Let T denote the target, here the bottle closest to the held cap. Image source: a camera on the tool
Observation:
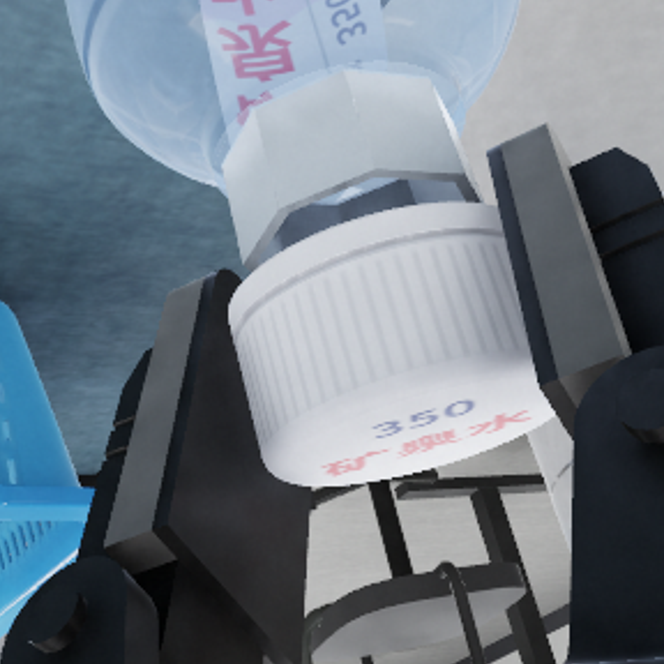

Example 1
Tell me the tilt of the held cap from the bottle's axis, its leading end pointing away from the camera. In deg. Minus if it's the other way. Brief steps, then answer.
Leading end at (379, 279)
10 mm back along its center line: (406, 368)
If it were straight, that would be at (405, 365)
The difference has a component of 3.4 px further from the camera
At about 3.84 px/mm, that's 3.4 / 3.84 = 0.9 mm
Its back end leans asin(0.9 / 10) = 5° that way, so its leading end points nearer to the camera
Answer: -5
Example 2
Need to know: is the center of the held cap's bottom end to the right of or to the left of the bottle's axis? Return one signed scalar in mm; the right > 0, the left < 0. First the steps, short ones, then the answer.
Leading end at (379, 279), bottle at (368, 240)
Gap along the axis ≈ 4.9 mm
Pushed straight on, it lands at (367, 240)
Its miss has a component of 0.3 px to the left
Scale that way ≈ 9.2 px/mm
Offset = 0.3 / 9.2 = 0.0 mm
Answer: 0.0
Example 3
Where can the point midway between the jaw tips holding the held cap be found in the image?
(395, 304)
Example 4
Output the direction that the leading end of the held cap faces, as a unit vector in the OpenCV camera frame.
[-0.23, -0.82, 0.52]
